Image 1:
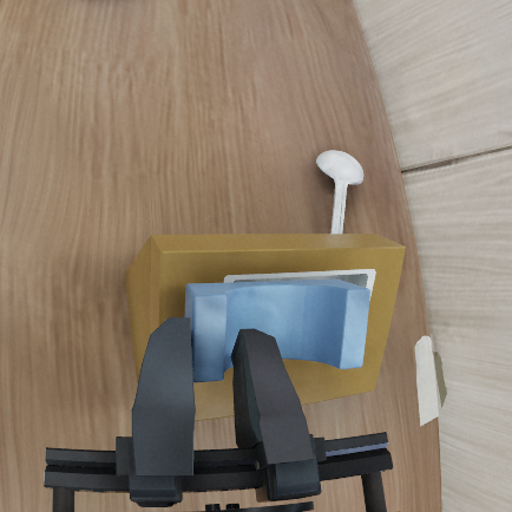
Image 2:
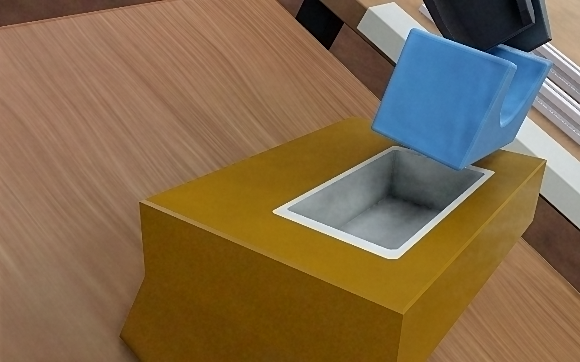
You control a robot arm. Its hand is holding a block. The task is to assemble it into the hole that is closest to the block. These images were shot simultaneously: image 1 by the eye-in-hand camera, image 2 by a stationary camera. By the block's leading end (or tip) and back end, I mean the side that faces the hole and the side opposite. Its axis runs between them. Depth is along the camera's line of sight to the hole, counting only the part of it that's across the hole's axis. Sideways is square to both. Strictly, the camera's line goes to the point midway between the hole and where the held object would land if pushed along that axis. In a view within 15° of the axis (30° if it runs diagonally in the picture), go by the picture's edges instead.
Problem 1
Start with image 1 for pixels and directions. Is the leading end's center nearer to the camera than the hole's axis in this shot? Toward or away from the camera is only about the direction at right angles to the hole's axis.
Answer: Yes
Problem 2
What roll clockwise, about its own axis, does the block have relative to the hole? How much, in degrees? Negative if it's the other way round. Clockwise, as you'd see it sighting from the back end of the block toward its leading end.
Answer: -1
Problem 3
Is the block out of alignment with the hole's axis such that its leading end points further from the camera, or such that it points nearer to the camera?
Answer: Further
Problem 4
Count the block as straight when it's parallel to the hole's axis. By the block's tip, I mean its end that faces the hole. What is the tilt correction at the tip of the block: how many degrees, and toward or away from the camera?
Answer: 13° toward the camera
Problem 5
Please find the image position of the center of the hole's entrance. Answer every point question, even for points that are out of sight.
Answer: [300, 313]
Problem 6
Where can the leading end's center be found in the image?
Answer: [262, 317]
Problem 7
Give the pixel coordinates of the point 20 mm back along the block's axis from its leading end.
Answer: [277, 330]
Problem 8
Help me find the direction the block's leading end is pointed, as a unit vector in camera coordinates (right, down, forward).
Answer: [-0.21, -0.09, 0.97]
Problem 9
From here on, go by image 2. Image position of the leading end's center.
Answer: [448, 137]
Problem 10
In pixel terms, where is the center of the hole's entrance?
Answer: [394, 189]
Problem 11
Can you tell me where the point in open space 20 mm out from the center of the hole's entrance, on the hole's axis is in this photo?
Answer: [401, 127]
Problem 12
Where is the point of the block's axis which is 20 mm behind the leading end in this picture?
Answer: [472, 78]
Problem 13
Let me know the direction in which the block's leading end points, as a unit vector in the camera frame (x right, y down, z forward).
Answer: [-0.26, 0.88, 0.39]
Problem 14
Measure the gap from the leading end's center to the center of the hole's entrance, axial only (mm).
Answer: 12.5
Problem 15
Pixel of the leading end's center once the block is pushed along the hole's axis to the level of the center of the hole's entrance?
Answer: [442, 172]
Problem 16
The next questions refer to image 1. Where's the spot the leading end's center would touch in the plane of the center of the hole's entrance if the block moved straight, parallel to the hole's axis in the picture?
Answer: [251, 304]
